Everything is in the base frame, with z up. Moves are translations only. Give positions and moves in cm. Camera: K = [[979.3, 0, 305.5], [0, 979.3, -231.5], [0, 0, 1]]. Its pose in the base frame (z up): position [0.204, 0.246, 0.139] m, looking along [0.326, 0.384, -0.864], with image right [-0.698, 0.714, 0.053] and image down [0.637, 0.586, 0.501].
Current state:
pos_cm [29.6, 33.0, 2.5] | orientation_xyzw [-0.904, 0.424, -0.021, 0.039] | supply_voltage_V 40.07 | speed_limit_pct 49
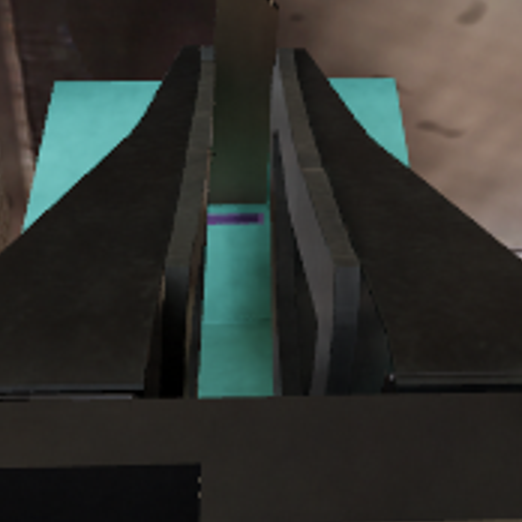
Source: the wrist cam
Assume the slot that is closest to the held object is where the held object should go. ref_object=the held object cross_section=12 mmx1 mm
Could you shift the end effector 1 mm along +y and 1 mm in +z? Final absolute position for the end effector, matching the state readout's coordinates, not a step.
[29.6, 33.1, 2.6]
